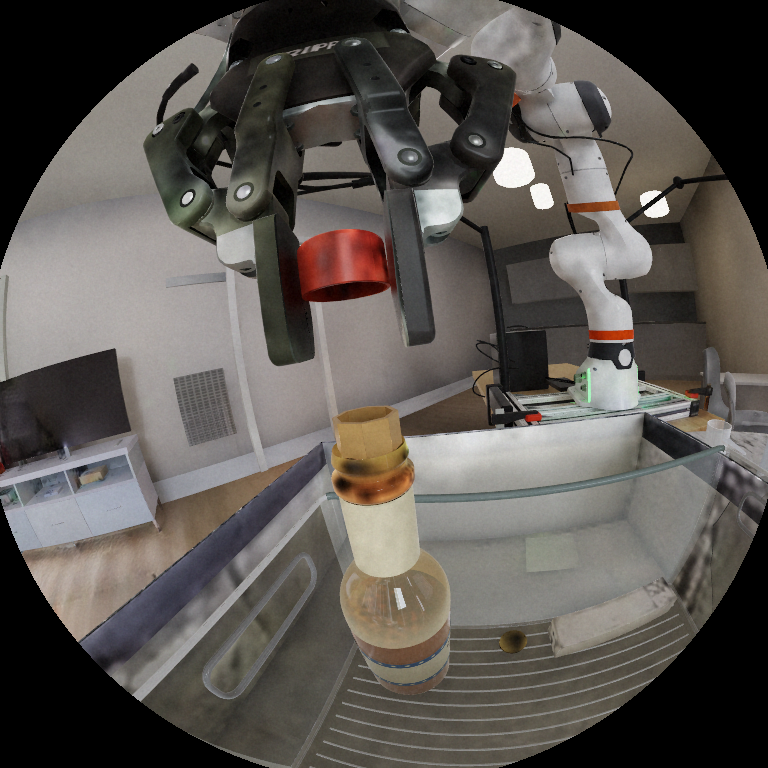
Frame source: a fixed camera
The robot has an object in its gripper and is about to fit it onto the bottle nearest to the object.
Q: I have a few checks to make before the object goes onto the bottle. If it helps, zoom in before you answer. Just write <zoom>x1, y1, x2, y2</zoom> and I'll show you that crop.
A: <zoom>230, 160, 520, 450</zoom>
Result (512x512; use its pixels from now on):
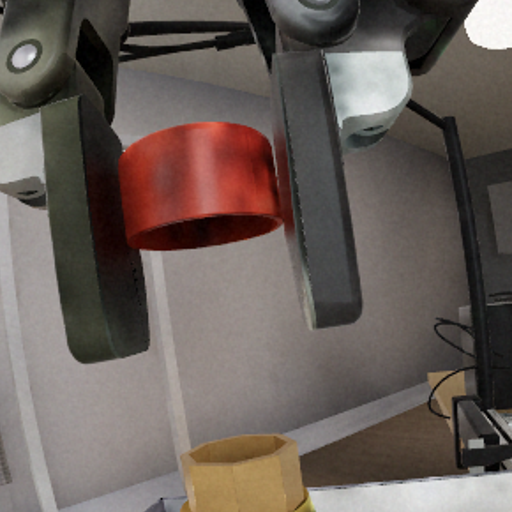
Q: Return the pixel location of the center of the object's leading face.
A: (205, 234)
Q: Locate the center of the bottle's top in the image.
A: (237, 448)
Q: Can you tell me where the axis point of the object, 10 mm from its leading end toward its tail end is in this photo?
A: (198, 173)
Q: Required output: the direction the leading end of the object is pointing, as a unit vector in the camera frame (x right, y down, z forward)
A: [0.13, 0.98, 0.15]
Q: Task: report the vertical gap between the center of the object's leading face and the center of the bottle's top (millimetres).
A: 34.8 mm
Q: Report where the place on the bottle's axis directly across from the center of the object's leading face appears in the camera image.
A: (206, 238)
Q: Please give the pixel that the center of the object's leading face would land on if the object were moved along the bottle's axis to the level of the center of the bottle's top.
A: (237, 454)
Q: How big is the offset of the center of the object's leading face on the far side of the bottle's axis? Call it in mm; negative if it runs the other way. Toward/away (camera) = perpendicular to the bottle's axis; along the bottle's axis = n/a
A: -3.7
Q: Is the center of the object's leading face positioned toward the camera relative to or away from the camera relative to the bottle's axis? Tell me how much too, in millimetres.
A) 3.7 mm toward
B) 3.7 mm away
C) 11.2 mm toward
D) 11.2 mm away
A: A
